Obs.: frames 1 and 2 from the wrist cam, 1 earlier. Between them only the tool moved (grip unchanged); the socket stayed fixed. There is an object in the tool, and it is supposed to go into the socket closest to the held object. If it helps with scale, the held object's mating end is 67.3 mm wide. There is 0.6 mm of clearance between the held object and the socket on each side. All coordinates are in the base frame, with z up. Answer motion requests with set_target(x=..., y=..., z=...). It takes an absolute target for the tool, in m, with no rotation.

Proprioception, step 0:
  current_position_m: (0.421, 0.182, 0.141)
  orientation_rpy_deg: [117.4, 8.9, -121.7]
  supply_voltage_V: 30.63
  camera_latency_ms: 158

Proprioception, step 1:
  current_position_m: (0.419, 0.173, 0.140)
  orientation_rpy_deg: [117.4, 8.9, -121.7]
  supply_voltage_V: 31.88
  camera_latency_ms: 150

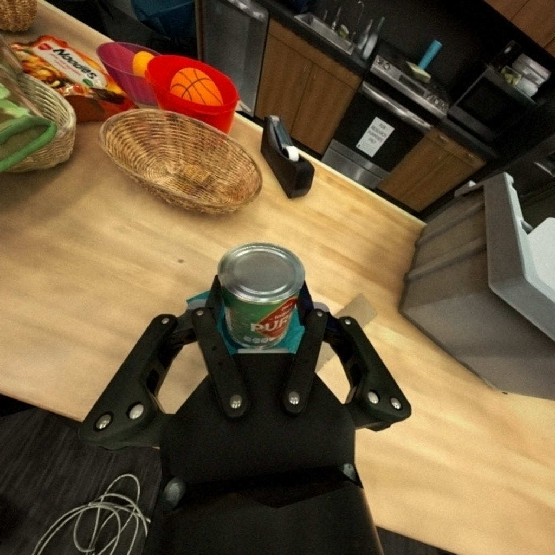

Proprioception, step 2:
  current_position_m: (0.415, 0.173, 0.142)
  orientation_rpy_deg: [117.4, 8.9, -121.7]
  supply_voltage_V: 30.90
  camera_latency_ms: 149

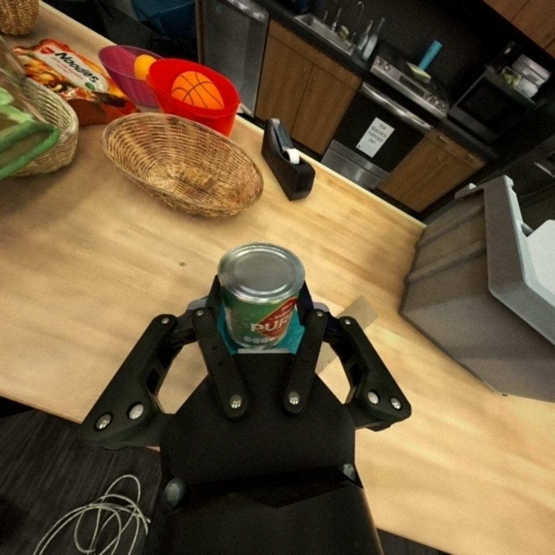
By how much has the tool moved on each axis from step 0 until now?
(-0.006, -0.009, 0.001)
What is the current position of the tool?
(0.415, 0.173, 0.142)
